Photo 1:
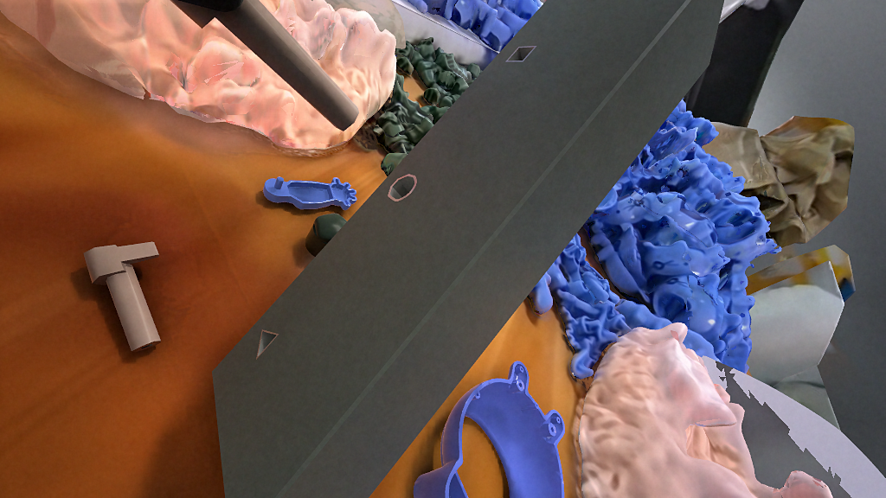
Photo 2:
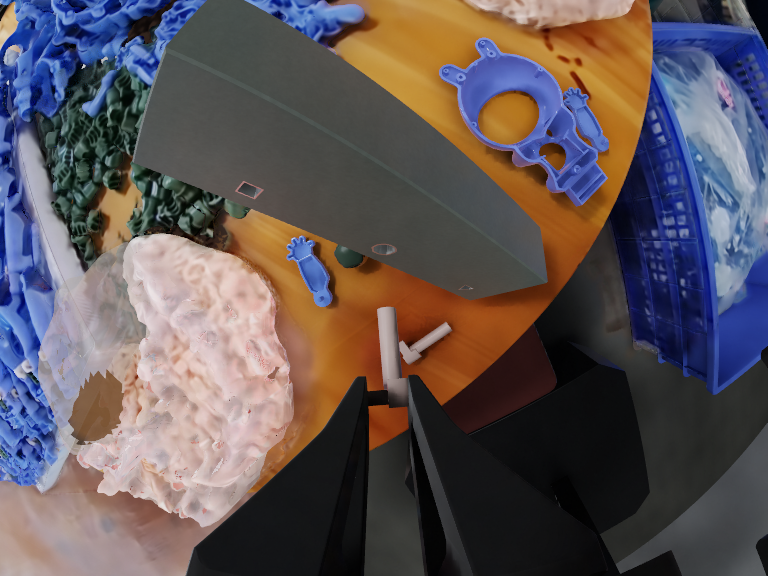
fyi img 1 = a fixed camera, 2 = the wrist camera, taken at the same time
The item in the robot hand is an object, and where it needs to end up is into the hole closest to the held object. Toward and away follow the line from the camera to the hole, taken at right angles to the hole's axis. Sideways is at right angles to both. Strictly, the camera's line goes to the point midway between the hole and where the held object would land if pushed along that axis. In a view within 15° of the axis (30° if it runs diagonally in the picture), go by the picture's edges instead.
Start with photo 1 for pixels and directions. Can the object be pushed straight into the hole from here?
No. Swing the object's tail end 4.7 deg right and 5.7 deg away from the camera, pivoting on its leading end. Shift the object 0.8 mm left and 2.9 mm away from the camera. Then guide it straight in.
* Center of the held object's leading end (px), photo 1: [347, 119]
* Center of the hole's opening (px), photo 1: [402, 187]
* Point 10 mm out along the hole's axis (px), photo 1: [379, 161]
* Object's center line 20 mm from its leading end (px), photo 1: [251, 23]
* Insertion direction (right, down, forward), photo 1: [0.46, 0.49, 0.74]
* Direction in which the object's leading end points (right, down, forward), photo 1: [0.47, 0.37, 0.80]
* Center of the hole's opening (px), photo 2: [384, 249]
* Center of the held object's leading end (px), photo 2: [386, 309]
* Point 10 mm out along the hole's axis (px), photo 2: [382, 275]
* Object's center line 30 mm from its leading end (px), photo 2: [393, 399]
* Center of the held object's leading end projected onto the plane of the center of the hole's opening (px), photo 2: [389, 247]
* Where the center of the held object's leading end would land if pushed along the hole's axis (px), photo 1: [408, 190]
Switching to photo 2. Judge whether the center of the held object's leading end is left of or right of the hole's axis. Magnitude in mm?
Right, 1.9 mm
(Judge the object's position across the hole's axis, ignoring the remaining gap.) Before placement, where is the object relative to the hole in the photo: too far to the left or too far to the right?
It's too far to the right.
